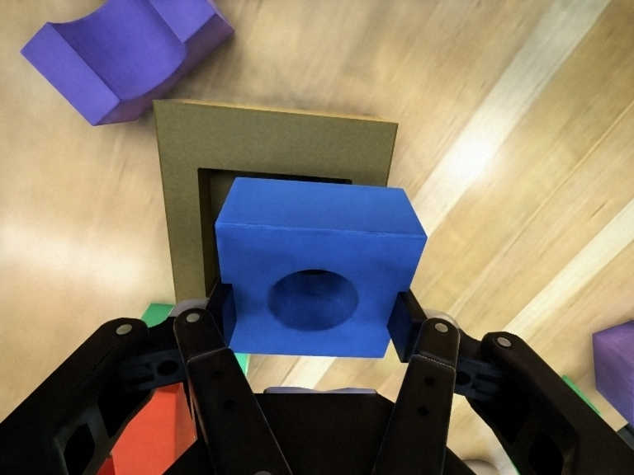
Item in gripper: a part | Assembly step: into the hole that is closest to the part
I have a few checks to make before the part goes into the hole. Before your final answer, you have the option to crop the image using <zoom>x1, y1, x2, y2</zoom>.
<zoom>160, 50, 530, 420</zoom>
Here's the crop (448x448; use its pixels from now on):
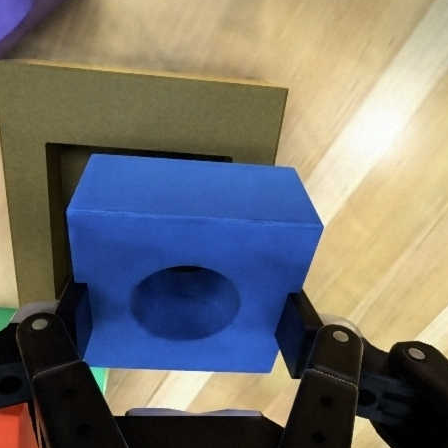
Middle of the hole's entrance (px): (137, 233)
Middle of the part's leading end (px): (186, 240)
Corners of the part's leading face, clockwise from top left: (90, 152), (295, 166), (256, 304), (101, 297)
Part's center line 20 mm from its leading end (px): (187, 272)
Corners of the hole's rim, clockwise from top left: (44, 141), (233, 156), (212, 307), (55, 300)
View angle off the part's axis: 39°
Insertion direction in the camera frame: [-0.04, -0.42, 0.91]
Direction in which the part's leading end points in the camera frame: [-0.02, -0.60, 0.80]
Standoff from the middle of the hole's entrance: 9.5 mm
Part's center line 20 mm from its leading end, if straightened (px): (188, 263)
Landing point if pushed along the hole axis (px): (185, 230)
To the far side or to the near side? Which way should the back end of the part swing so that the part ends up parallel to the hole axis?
Near side
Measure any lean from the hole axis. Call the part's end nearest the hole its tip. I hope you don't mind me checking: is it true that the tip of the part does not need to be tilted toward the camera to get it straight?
Yes
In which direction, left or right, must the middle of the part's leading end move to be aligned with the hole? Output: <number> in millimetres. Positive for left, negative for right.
+21.4
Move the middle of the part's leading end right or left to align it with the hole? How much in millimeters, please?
21.4 mm left
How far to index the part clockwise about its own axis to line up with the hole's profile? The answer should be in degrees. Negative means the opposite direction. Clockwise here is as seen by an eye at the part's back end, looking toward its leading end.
+1
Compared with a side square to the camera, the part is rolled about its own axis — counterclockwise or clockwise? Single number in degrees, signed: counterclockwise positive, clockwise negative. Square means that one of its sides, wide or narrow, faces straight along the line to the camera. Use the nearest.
-6
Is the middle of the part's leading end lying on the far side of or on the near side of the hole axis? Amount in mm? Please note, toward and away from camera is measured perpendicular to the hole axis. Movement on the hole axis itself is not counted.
2.9 mm to the near side
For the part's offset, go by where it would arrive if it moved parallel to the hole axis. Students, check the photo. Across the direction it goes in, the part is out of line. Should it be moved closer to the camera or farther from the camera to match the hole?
Farther
